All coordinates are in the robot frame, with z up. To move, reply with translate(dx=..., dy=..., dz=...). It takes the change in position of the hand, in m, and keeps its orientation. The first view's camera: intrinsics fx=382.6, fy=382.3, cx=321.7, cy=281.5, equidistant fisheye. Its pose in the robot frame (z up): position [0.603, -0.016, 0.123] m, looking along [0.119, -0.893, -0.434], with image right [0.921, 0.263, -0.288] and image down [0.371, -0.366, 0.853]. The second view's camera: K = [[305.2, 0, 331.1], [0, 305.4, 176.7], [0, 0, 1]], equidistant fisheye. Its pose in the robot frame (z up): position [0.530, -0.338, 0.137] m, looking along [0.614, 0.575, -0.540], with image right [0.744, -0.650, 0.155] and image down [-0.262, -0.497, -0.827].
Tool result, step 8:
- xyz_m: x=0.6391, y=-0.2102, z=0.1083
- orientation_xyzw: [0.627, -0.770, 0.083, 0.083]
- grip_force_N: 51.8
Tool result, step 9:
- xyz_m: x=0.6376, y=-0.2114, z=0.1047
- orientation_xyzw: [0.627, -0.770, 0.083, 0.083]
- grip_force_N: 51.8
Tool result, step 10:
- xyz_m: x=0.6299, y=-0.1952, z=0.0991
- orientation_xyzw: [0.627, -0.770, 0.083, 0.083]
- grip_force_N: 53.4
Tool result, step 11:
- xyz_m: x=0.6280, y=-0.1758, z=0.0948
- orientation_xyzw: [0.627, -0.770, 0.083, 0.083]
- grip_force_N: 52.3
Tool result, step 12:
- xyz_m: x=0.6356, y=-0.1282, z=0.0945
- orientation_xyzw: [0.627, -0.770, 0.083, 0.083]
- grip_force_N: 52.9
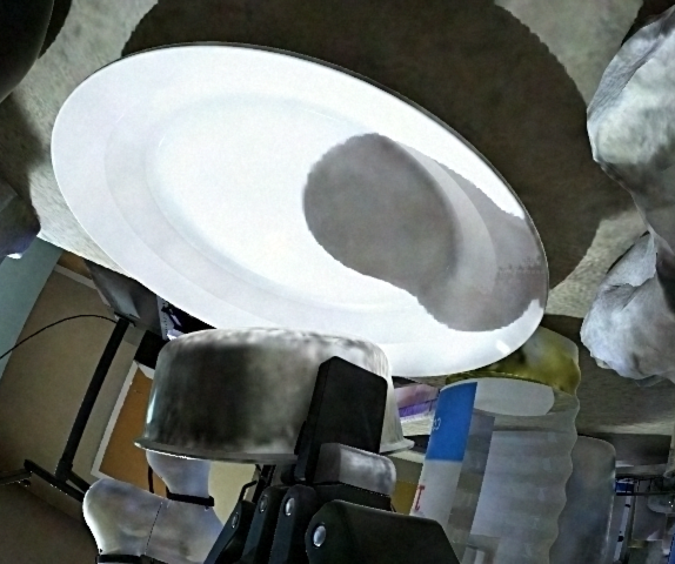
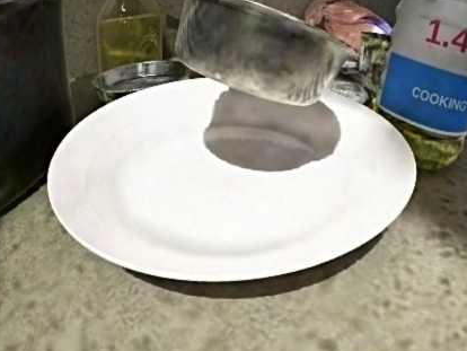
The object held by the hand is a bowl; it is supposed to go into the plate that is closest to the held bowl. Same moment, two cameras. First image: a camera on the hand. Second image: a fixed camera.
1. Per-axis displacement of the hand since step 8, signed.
x=-0.0035, y=0.0820, z=-0.0138
